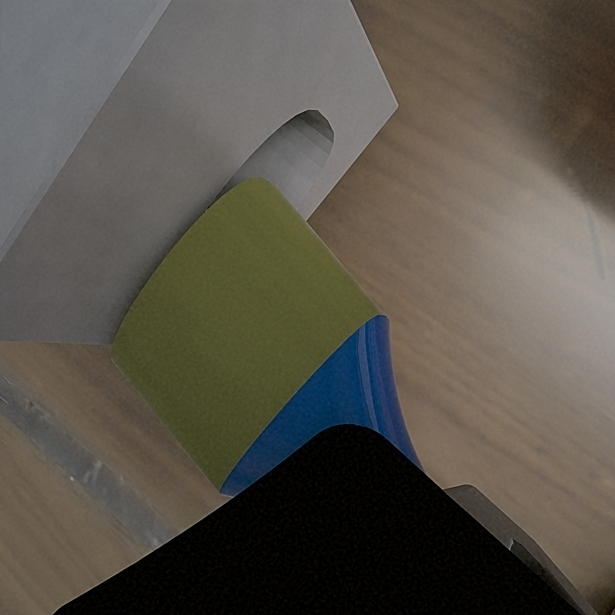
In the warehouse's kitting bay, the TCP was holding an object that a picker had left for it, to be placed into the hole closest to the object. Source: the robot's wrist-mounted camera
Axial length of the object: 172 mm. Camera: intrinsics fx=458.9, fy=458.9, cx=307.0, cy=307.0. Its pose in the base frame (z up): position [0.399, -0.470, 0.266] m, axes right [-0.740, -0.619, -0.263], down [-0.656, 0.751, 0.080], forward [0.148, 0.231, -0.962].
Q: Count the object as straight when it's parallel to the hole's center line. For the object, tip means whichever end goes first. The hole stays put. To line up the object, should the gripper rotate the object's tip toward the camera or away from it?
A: Rotate the tip 3° toward the camera.

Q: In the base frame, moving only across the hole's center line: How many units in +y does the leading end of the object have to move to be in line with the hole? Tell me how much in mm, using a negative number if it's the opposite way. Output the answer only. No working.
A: -17.4

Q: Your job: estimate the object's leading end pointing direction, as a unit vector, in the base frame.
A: [0.96, 0.02, -0.29]

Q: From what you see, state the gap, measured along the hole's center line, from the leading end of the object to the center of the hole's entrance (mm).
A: 4.8 mm

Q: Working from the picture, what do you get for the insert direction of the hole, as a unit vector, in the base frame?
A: [0.97, 0.00, -0.24]

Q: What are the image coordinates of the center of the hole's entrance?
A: (251, 215)

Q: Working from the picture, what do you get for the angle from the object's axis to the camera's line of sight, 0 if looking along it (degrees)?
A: 53°

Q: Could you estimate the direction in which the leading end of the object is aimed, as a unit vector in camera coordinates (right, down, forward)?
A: [-0.65, -0.63, 0.42]

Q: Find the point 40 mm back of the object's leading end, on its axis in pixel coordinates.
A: (317, 410)

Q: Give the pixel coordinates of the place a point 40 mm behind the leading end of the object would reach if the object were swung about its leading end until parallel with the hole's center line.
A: (318, 413)

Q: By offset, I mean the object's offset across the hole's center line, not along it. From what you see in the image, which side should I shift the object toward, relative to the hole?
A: The right

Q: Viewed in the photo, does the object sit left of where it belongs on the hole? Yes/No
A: Yes

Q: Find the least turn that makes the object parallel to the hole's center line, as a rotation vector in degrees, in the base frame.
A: [0, -3, -1]

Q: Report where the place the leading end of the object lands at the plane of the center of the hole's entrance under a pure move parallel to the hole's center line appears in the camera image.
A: (188, 267)

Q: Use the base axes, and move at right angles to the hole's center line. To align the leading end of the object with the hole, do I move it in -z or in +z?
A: -z

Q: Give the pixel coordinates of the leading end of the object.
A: (200, 280)
